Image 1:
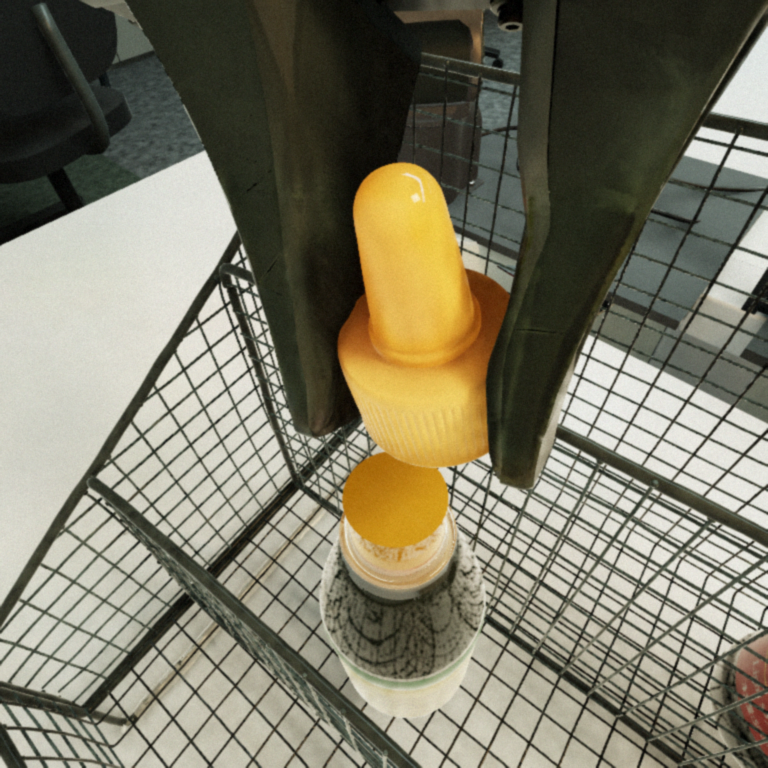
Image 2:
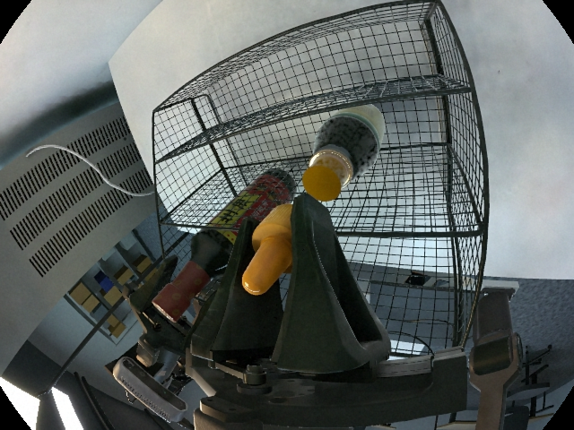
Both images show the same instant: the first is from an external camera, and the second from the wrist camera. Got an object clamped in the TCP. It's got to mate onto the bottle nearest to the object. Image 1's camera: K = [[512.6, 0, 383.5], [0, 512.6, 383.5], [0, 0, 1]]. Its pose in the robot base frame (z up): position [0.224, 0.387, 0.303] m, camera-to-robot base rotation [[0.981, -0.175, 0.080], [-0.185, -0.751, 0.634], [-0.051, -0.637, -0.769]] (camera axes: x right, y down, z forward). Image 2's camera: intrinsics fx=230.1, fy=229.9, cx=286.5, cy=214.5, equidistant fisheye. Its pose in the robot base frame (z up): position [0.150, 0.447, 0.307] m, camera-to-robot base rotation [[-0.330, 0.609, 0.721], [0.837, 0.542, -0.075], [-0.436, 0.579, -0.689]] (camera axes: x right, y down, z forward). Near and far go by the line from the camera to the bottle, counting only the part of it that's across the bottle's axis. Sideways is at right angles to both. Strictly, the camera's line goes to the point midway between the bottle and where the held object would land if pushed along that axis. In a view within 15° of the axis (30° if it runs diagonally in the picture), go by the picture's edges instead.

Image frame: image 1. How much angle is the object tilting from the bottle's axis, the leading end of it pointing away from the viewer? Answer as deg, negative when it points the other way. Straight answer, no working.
3.2
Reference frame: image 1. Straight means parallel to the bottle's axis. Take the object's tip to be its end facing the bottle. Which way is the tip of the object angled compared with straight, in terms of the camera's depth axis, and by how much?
Away from the camera, 3.2°
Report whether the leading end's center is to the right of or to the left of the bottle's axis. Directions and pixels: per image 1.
Right
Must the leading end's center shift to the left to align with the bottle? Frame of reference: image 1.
Yes
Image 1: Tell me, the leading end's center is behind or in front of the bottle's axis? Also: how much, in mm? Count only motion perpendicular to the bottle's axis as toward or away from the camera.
Behind, 3 mm
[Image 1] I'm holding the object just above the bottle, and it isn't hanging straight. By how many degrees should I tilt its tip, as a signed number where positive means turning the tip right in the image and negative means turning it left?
-9.4°
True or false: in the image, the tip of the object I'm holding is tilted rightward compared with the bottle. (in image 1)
True
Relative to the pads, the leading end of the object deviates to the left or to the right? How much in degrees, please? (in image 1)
Left, 0.7 degrees
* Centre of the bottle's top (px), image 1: (395, 495)
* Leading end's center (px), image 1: (440, 395)
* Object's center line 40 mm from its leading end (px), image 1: (400, 218)
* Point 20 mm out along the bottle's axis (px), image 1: (391, 450)
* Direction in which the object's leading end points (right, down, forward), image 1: [0.21, 0.58, 0.78]
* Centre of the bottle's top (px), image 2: (321, 184)
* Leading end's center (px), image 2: (293, 229)
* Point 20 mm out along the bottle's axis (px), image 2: (309, 201)
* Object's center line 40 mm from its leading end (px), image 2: (257, 279)
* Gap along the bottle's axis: 34 mm
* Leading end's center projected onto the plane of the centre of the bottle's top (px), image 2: (315, 196)
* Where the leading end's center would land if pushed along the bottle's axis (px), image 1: (435, 483)
